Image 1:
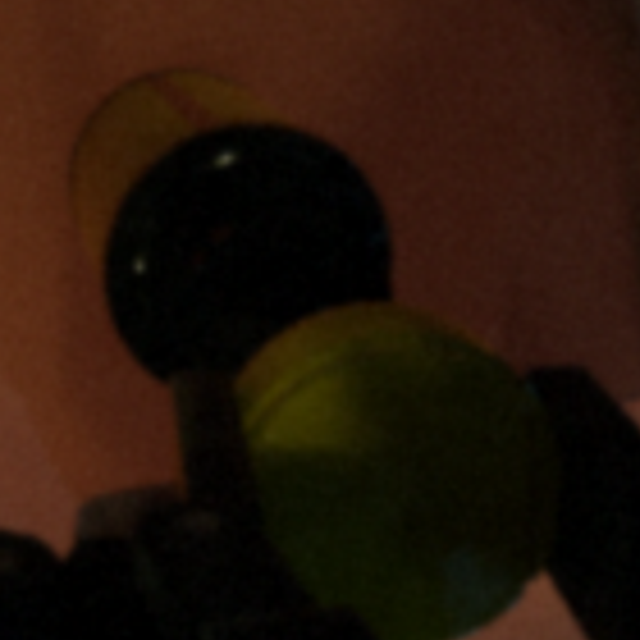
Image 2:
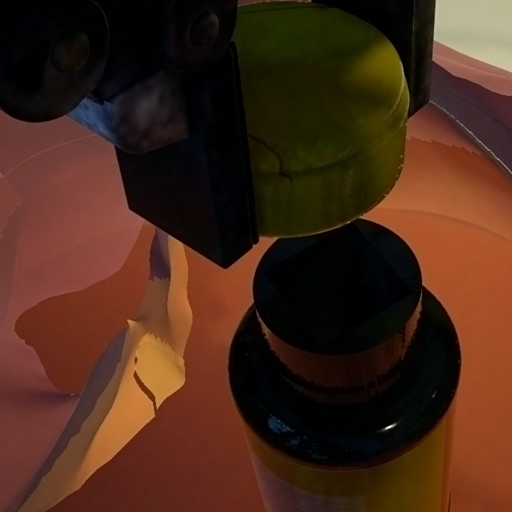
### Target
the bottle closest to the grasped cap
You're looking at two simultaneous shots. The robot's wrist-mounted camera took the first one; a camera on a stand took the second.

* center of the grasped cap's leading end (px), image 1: (370, 450)
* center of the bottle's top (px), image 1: (288, 318)
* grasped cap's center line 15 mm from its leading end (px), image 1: (396, 505)
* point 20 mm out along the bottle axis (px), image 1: (323, 362)
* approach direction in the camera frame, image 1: [-0.11, -0.29, 0.95]
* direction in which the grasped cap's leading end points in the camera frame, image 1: [-0.02, -0.33, 0.95]
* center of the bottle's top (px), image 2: (337, 282)
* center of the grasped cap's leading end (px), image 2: (285, 151)
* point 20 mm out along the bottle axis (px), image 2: (331, 217)
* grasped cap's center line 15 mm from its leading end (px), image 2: (279, 79)
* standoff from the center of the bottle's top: 0.0348 m
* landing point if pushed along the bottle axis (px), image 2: (302, 272)
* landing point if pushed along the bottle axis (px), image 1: (302, 360)
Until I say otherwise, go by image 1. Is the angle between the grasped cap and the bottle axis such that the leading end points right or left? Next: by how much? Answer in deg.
right, 5.0°
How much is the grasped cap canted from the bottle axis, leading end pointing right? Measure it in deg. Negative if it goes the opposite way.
5.0
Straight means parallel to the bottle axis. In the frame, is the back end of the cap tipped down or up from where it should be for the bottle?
down
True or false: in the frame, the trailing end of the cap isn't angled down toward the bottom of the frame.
False
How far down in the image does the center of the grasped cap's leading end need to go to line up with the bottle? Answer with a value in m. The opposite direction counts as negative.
-0.0068
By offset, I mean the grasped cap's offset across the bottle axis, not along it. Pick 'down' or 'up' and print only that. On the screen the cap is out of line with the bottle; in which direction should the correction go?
up
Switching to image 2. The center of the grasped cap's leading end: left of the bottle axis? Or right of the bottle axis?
left
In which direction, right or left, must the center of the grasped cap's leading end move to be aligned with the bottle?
right
